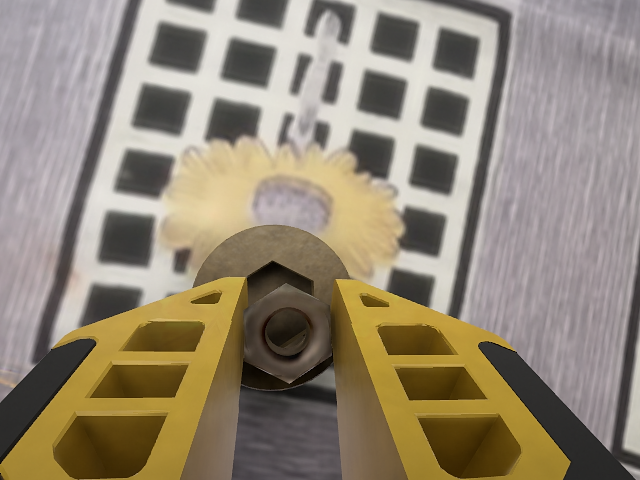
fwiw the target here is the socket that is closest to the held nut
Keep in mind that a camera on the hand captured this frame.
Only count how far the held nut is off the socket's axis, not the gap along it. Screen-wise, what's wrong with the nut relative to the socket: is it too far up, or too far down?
It's too far down on the screen.
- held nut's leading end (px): (286, 327)
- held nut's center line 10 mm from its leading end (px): (287, 332)
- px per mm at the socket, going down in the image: 4.2
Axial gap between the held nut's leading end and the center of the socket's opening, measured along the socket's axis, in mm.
Hard to tell when looking along the axis: probably 0 to 7 mm. A look from the side would help.
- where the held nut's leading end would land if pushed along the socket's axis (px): (286, 327)
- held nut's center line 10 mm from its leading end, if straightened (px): (287, 332)
